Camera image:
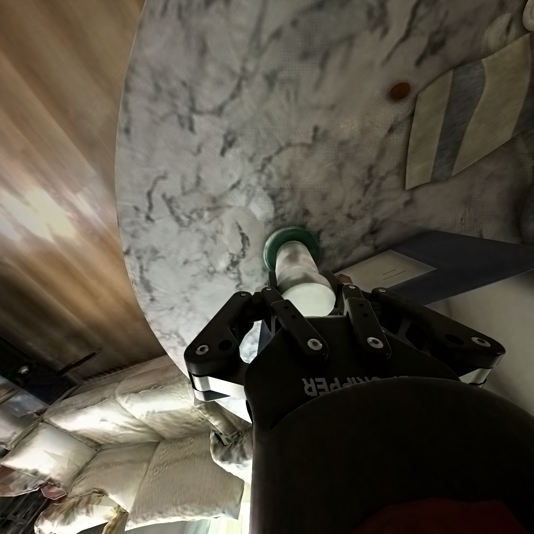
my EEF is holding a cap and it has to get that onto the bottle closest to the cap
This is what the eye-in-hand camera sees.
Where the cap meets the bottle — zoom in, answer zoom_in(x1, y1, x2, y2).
zoom_in(260, 250, 360, 350)
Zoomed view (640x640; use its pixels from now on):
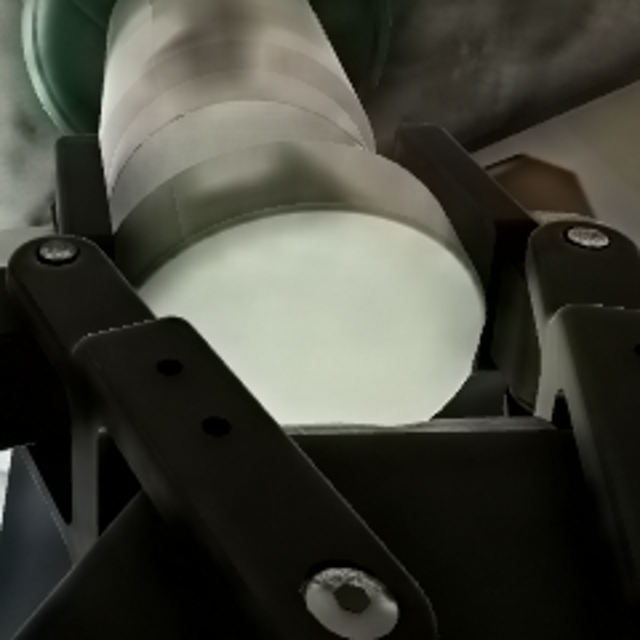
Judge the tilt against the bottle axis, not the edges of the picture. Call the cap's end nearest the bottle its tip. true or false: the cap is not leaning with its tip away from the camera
true
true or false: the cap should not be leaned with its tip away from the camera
false
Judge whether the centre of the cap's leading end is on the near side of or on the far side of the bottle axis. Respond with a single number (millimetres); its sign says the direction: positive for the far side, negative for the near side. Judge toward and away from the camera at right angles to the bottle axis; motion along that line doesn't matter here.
-0.4
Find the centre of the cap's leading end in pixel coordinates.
(273, 284)
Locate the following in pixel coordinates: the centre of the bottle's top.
(245, 227)
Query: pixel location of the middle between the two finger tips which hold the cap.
(241, 179)
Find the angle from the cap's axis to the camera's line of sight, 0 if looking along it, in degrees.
45°
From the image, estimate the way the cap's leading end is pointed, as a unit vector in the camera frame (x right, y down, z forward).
[-0.02, -0.55, 0.84]
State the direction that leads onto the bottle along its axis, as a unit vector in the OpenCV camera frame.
[0.08, -0.39, 0.92]
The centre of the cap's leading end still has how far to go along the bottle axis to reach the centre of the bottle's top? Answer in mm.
17.6 mm
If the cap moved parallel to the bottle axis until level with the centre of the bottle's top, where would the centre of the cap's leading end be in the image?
(260, 222)
